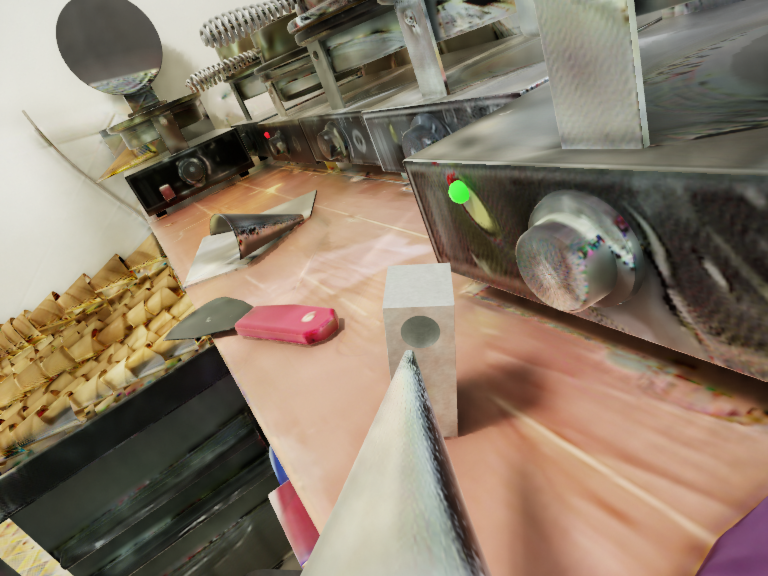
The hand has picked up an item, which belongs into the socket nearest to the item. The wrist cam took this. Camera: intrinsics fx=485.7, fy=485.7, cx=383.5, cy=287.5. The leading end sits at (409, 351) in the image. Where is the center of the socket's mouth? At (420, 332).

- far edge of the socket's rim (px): (419, 348)
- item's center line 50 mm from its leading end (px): (404, 455)
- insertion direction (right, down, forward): [0.07, -0.49, 0.87]
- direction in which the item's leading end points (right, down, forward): [0.07, -0.48, 0.88]
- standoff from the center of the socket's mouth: 19.0 mm
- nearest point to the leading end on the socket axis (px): (420, 361)
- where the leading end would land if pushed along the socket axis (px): (410, 322)
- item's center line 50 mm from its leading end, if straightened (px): (405, 458)
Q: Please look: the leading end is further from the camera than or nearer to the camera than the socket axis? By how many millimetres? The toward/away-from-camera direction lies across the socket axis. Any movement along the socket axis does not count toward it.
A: nearer, 4.5 mm
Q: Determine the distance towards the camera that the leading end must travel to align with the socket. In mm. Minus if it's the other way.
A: -4.5
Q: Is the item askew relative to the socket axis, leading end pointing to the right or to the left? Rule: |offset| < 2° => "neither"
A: neither
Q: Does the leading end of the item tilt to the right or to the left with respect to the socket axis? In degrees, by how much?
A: right, 0.3°
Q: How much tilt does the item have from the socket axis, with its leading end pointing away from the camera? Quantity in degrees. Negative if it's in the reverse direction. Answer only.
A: 1.1
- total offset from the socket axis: 6.0 mm
